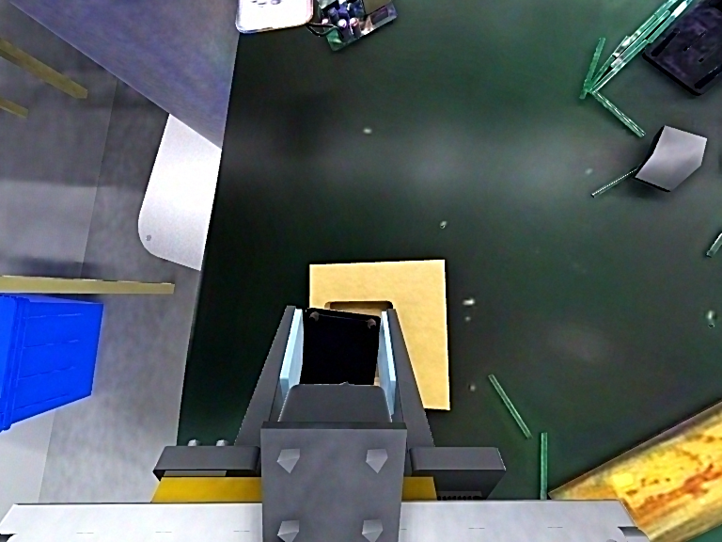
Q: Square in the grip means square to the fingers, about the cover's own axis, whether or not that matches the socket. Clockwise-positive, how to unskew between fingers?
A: -6°

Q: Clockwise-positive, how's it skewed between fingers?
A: +6°

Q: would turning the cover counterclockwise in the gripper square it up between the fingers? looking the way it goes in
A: yes

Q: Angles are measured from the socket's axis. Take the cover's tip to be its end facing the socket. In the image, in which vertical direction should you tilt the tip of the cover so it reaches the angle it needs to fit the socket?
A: Down

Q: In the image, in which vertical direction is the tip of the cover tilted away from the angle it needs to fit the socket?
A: Up

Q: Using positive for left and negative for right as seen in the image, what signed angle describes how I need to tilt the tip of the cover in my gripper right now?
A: -15°

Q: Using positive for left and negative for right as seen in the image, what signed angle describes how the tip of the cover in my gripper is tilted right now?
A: 15°

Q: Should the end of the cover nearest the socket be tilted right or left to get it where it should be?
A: right

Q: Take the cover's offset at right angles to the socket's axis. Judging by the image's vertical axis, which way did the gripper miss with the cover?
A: Down

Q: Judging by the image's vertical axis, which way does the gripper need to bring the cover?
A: Up

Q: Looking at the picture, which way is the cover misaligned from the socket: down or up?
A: Down

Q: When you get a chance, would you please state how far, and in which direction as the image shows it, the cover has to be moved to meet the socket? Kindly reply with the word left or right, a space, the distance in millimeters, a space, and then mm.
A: right 3.9 mm

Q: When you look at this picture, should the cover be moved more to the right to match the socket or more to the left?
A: right

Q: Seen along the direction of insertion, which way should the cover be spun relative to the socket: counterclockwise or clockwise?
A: It should be spun counterclockwise.

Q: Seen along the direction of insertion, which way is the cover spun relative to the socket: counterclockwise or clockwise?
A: It's spun clockwise.

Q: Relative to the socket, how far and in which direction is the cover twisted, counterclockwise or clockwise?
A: It's twisted 9° clockwise.
